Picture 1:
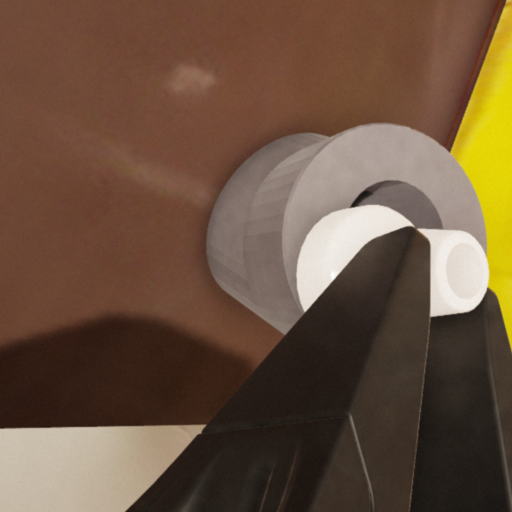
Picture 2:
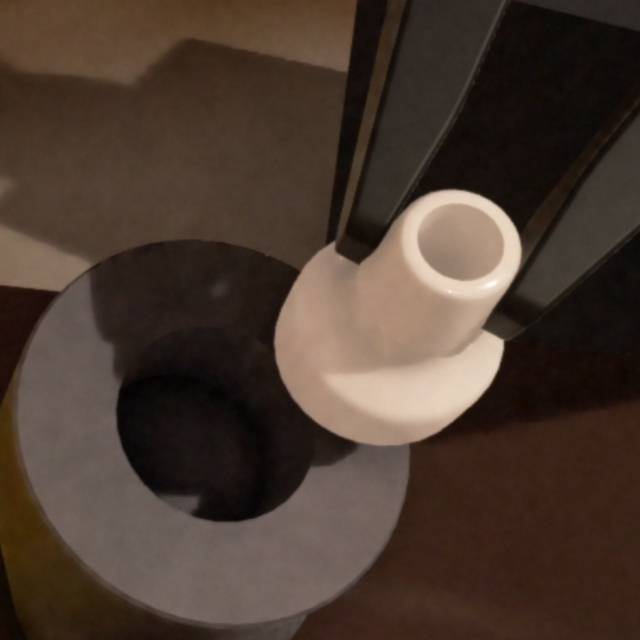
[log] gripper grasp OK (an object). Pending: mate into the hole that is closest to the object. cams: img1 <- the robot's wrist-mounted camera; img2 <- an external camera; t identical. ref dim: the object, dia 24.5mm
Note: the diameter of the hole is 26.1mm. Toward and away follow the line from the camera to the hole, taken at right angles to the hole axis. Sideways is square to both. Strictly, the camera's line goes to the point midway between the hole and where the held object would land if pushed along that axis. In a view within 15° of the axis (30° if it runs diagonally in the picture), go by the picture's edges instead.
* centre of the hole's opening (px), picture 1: [396, 240]
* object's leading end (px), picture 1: [350, 275]
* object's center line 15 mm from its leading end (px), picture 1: [405, 273]
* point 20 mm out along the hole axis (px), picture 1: [453, 235]
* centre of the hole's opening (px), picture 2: [217, 421]
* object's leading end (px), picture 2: [374, 350]
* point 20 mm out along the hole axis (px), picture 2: [275, 361]
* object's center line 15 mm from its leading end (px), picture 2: [415, 299]
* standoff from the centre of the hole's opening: 1.0 cm
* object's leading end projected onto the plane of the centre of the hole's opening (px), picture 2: [339, 381]
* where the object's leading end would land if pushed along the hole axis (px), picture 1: [326, 275]

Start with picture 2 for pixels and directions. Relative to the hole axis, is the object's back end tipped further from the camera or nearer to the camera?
nearer

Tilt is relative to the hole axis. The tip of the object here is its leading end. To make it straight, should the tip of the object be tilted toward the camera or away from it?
The tip should be tilted 8° toward the camera.

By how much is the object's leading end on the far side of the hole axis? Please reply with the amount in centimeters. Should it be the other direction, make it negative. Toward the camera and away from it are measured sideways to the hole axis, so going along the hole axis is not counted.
1.7

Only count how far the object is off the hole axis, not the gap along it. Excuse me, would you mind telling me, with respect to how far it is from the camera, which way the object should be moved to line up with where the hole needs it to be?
Nearer the camera
